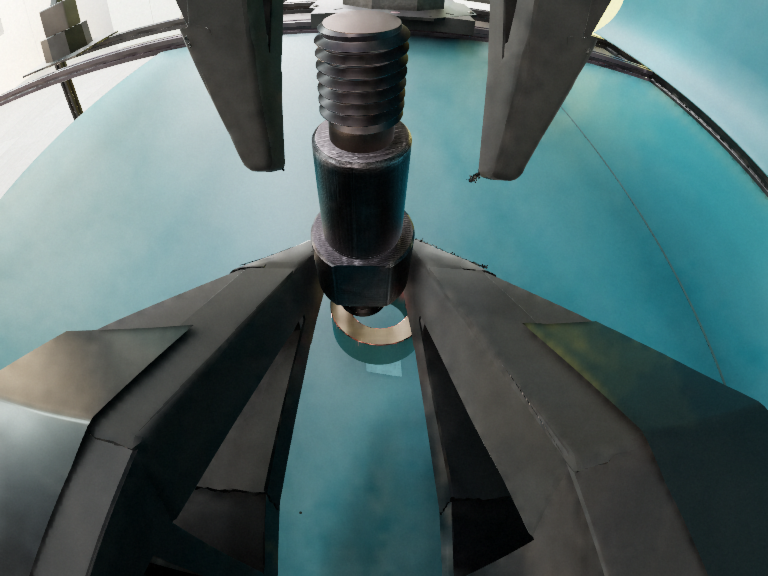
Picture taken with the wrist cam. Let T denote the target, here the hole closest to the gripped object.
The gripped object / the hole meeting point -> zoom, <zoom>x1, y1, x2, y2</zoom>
<zoom>250, 150, 470, 370</zoom>
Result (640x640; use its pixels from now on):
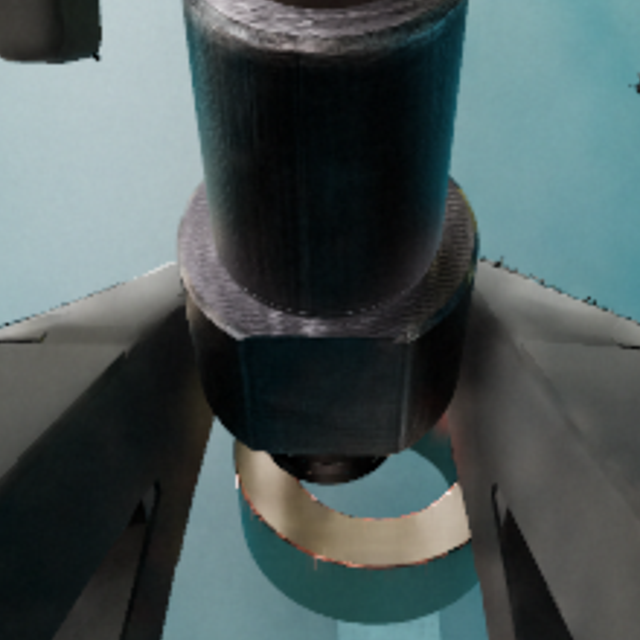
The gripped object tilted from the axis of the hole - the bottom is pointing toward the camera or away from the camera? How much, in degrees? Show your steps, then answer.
Bottom at (328, 431)
30 mm back along its center line: (323, 193)
If it were straight, that would be at (326, 154)
The difference has a component of 36.8 px toward the camera
At about 9.86 px/mm, that's 36.8 / 9.86 = 3.7 mm
Its back end leans asin(3.7 / 30) = 7° that way, so its bottom points away from the camera
Answer: 7° away
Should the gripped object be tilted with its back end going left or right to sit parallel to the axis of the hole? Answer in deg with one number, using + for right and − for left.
0
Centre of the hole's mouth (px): (376, 444)
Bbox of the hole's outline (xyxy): [288, 376, 462, 518]
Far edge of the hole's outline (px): (376, 376)
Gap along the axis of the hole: 2.0 mm
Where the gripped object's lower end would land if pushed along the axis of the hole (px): (328, 444)
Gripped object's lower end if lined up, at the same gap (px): (377, 430)
